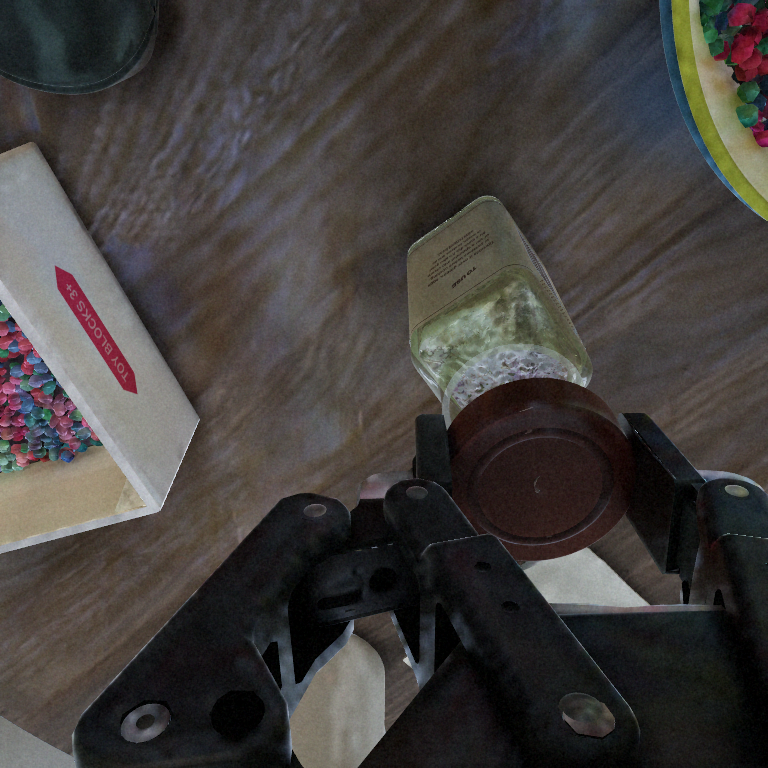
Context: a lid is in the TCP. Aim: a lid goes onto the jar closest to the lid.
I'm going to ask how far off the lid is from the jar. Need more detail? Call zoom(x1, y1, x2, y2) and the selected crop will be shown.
zoom(390, 270, 660, 540)
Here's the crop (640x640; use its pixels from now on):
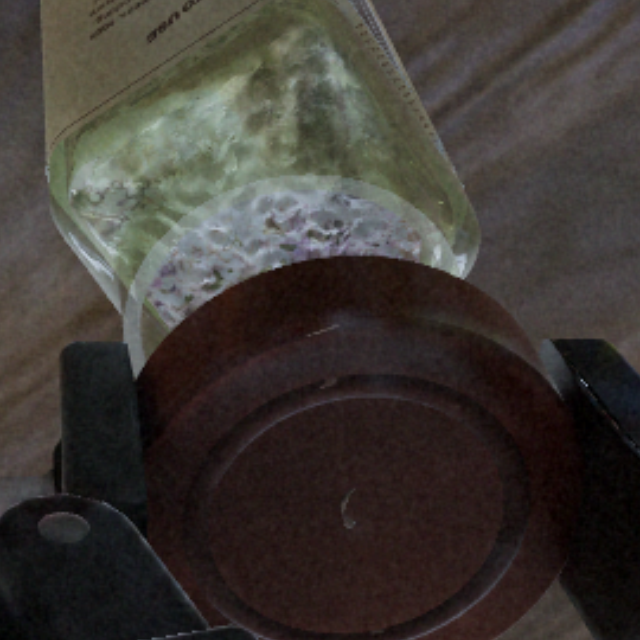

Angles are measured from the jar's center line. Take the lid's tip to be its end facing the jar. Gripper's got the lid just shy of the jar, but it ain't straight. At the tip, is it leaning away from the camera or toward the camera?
Away

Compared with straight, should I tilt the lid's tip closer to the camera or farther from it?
Closer to the camera.

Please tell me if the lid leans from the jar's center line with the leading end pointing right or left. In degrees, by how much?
1 degree left

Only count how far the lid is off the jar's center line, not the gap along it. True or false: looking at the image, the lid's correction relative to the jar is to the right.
False

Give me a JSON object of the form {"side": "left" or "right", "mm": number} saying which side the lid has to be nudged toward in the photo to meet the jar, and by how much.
{"side": "left", "mm": 1}

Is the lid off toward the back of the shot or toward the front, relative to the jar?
Toward the back

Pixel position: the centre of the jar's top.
(292, 322)

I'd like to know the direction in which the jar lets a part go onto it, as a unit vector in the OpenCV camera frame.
[0.01, -0.53, 0.85]

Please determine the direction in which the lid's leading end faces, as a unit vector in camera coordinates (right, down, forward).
[0.01, -0.49, 0.87]

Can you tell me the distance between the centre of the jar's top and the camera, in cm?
18.3 cm

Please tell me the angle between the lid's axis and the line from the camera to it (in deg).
37

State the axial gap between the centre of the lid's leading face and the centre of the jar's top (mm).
20

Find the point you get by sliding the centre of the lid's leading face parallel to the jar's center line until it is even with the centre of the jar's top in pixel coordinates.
(301, 334)

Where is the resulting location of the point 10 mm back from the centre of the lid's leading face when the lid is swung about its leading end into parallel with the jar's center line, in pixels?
(349, 509)

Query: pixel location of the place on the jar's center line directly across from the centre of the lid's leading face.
(322, 432)

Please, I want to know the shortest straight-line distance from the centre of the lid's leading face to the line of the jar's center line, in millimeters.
2
